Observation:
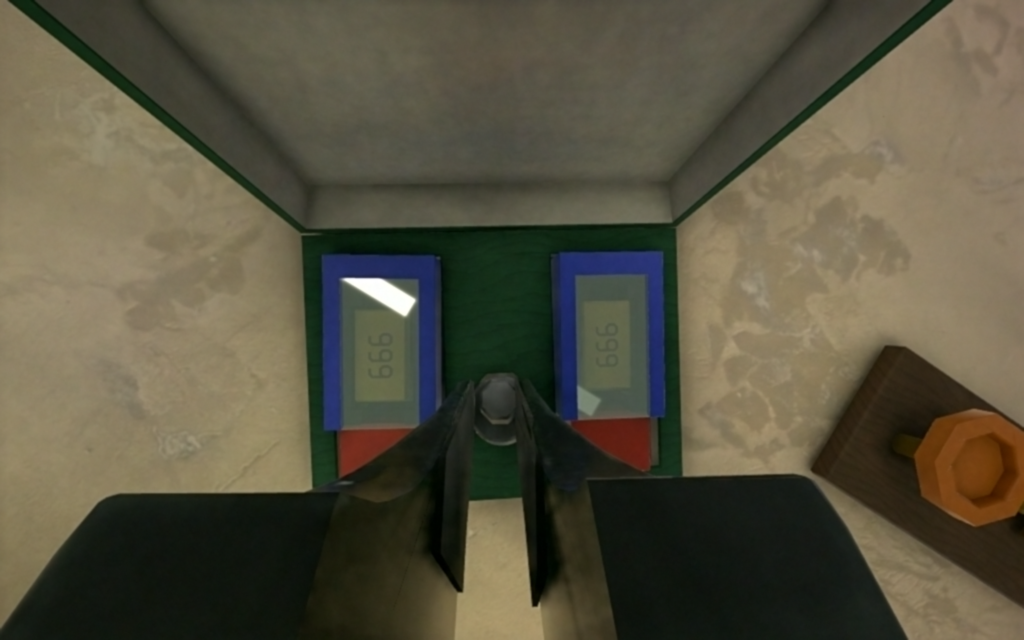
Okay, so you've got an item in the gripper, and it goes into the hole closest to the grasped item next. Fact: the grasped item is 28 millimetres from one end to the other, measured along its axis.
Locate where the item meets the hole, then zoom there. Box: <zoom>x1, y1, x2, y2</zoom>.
<zoom>430, 330, 580, 480</zoom>
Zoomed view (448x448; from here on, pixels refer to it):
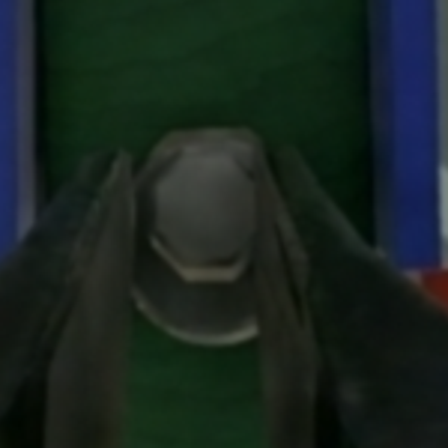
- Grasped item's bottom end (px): [214, 249]
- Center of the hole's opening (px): [212, 223]
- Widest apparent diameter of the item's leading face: 186 px
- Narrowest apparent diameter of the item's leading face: 182 px
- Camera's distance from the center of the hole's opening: 18.1 cm
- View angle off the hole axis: 14 deg
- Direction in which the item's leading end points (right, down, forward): [0.01, 0.40, 0.91]

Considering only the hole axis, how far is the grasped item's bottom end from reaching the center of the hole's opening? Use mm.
Can't tell exactly when looking along the axis: about 3 to 22 mm. A look from the side would settle it.
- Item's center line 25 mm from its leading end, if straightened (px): [223, 303]
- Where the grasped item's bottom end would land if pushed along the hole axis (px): [210, 225]

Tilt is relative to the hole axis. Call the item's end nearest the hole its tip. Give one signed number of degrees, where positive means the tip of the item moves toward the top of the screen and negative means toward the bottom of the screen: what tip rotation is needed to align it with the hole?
25

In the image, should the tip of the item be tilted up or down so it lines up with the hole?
up

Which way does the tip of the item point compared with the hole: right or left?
Right

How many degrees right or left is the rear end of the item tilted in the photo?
4° left.

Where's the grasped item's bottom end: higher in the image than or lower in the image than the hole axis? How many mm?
Lower, 0.2 mm

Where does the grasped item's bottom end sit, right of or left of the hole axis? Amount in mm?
Left, 0.3 mm
